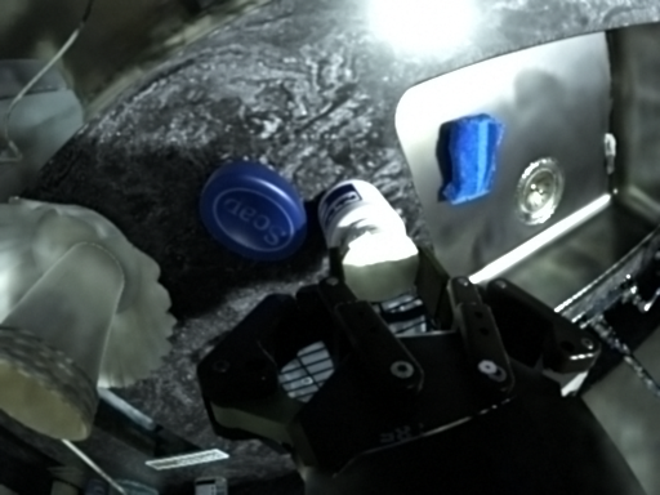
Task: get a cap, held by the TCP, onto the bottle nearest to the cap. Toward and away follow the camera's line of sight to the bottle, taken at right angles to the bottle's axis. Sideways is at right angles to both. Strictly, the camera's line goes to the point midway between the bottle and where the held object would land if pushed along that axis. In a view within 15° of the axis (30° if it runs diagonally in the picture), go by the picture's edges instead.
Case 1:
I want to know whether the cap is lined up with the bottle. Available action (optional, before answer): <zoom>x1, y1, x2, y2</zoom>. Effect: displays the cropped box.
<zoom>320, 180, 460, 320</zoom>
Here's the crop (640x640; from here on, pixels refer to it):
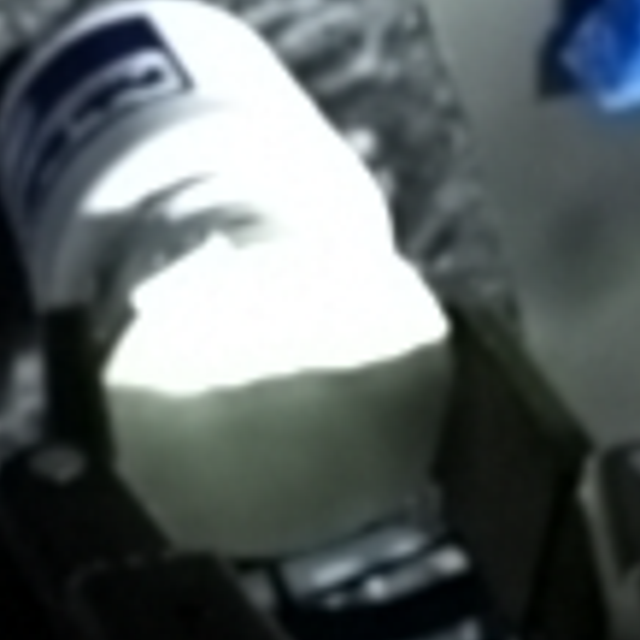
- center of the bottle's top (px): (253, 346)
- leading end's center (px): (268, 380)
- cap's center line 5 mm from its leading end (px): (275, 403)
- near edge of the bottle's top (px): (193, 235)
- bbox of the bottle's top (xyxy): [109, 213, 391, 465]
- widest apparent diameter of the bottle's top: 296 px
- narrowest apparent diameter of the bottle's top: 234 px
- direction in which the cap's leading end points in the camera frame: [-0.04, -0.50, 0.86]
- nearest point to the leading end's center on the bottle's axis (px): (272, 381)
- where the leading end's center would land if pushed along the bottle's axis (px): (249, 345)

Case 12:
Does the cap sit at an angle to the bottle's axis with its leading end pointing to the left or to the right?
right

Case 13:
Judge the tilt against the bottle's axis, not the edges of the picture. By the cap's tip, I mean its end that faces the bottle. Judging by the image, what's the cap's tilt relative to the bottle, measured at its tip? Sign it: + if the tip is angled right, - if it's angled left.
6.4°

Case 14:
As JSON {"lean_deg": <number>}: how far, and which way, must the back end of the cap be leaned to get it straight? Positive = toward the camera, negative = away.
{"lean_deg": -5.3}
